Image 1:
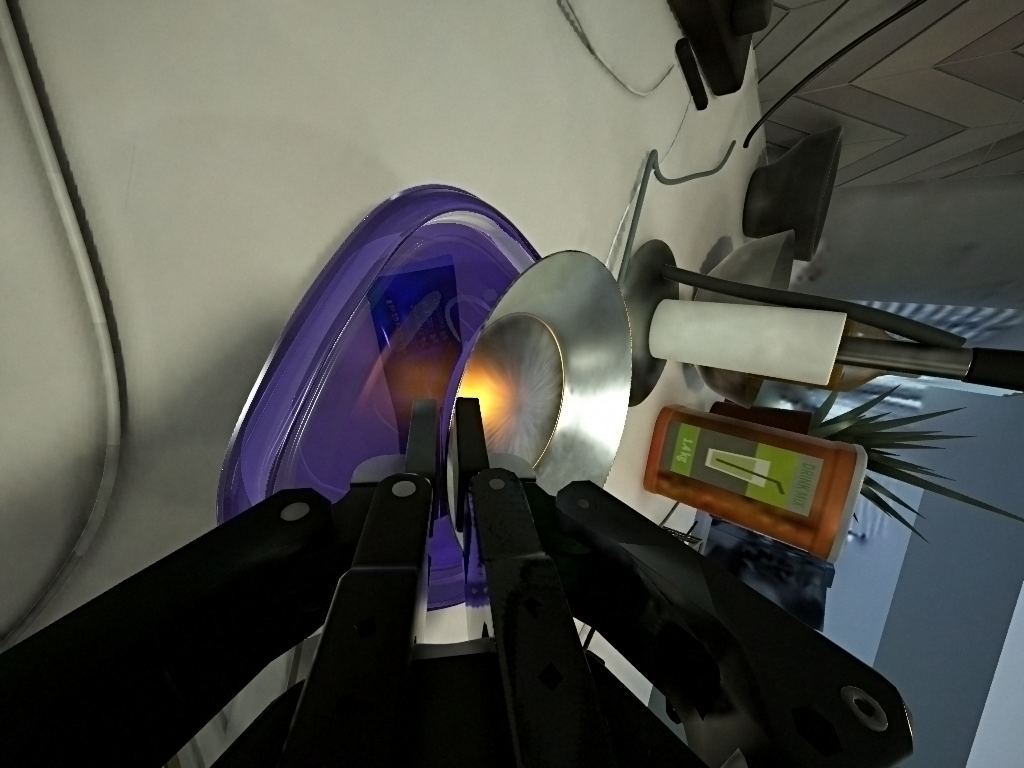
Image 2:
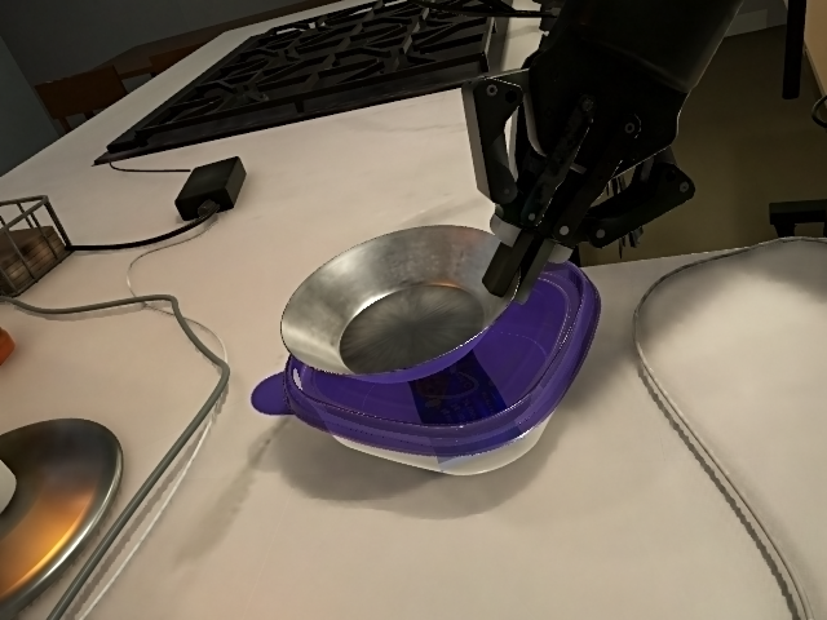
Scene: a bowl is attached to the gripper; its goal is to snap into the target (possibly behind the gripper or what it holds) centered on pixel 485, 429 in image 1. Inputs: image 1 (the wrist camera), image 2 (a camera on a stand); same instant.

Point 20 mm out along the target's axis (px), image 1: (521, 442)
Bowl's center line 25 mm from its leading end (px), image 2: (399, 295)
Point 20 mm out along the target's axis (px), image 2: (428, 290)
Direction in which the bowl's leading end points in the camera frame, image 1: [-0.78, -0.18, 0.60]
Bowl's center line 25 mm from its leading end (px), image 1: (559, 417)
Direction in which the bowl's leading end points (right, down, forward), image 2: [0.26, 0.78, 0.56]
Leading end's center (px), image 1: (513, 404)

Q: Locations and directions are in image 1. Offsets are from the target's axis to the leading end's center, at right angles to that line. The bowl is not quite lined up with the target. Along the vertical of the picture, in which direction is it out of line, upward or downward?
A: Upward

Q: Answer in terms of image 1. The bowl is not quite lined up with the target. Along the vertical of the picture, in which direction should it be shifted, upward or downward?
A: Downward

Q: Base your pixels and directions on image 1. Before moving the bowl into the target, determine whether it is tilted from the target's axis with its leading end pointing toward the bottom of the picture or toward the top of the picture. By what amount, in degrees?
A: Down, 1.5°

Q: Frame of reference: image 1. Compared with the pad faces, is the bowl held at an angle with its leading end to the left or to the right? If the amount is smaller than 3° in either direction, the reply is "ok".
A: Left
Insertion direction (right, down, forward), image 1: [-0.77, -0.21, 0.61]

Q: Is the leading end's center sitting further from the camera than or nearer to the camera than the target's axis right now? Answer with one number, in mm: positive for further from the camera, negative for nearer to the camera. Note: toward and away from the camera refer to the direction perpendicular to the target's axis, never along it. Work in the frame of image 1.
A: 10.3
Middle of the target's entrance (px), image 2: (436, 318)
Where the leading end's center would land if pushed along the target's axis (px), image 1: (509, 403)
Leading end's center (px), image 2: (410, 330)
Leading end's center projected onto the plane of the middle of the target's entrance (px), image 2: (412, 334)
